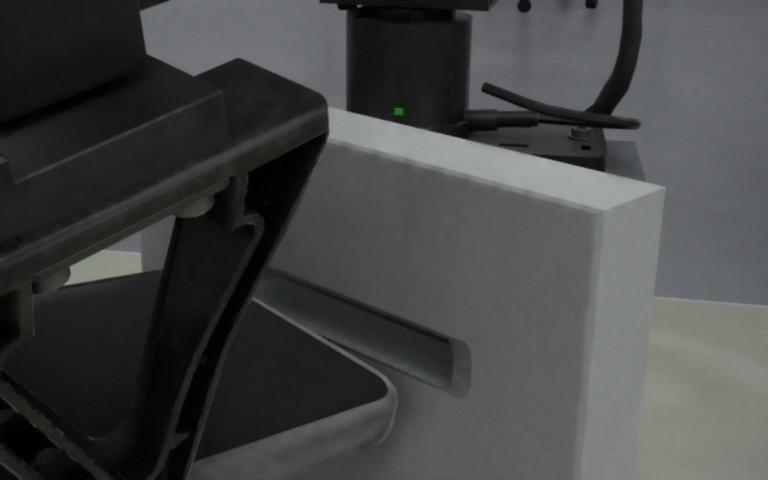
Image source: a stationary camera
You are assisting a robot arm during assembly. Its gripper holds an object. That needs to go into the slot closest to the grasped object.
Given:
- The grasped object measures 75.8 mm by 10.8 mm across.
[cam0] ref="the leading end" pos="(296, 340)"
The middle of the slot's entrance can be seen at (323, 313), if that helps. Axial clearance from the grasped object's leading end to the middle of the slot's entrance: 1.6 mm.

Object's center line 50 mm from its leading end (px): (114, 387)
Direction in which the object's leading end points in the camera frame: [0.67, -0.12, 0.74]
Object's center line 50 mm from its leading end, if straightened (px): (111, 413)
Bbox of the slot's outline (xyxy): [217, 251, 453, 386]
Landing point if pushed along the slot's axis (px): (302, 338)
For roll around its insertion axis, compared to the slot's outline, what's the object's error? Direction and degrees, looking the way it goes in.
Clockwise 7°
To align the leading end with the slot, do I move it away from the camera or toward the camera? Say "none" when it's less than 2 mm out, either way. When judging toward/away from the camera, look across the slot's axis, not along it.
Toward
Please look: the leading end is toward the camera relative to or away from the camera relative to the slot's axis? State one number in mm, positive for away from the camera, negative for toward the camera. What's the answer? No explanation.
+10.7
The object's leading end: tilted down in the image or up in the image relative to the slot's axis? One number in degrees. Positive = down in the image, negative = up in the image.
+5
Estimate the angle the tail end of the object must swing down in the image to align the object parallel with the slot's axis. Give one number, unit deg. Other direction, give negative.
+5
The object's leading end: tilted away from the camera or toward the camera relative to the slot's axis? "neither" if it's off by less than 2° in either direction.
Away
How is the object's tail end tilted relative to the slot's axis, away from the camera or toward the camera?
Toward
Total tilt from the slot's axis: 7°
